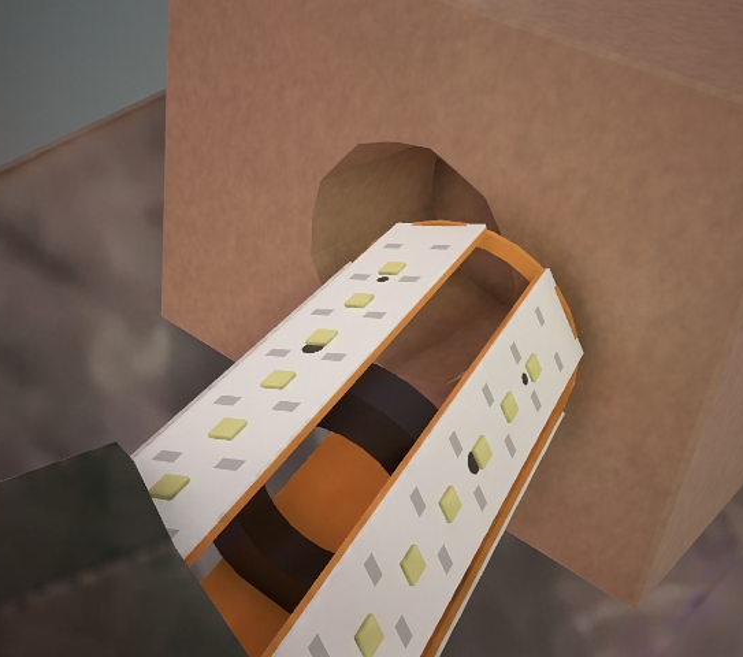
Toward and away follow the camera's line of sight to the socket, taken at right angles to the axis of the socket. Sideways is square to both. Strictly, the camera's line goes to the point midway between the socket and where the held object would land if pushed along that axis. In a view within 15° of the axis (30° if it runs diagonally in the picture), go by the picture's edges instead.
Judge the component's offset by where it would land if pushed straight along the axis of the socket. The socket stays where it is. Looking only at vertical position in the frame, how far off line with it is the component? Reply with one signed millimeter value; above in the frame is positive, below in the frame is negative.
-14.0 mm
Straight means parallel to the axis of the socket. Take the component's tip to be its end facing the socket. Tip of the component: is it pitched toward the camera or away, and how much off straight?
Away, 12°
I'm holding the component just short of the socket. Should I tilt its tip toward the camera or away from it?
Toward the camera.
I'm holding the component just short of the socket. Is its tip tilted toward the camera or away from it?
Away from the camera.
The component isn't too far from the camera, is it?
No, it isn't.
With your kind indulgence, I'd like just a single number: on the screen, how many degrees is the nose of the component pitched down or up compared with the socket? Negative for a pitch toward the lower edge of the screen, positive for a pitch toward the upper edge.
+10°
